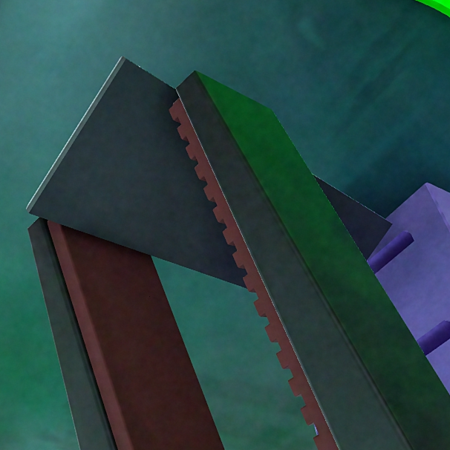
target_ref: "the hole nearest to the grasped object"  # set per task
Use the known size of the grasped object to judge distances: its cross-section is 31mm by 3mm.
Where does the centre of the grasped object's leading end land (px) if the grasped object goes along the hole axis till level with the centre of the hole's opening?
(379,274)
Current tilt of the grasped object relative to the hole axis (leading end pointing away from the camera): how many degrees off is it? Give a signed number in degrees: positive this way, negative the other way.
12
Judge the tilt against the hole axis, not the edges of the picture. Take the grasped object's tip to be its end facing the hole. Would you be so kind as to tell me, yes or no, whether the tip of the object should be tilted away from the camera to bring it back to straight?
No
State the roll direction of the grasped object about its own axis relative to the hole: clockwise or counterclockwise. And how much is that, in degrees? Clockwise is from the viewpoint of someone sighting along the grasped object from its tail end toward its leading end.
24° counterclockwise
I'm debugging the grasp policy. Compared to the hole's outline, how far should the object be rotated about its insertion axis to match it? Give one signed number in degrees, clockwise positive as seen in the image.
24°
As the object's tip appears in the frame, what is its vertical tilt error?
Tip tilted down
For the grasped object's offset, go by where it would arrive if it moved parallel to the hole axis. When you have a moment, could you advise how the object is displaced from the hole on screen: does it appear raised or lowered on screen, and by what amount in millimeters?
Lowered, 1 mm
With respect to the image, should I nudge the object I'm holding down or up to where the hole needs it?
up
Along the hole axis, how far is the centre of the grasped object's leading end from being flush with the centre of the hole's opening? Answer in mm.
10 mm
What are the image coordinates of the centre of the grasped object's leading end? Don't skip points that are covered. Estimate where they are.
(356,267)
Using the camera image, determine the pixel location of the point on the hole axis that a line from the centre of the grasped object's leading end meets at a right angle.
(347,261)
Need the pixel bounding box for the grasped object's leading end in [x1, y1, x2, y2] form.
[320, 218, 392, 316]
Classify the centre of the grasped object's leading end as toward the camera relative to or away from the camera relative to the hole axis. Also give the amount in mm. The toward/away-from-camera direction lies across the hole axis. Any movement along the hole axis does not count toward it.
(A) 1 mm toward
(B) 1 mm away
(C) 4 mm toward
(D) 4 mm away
C
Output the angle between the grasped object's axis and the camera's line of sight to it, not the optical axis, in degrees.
34
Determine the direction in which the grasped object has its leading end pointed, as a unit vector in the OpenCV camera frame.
[0.58, 0.29, 0.76]
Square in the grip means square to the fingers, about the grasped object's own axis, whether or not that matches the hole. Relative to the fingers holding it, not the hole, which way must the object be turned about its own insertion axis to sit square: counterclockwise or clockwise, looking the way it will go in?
Clockwise
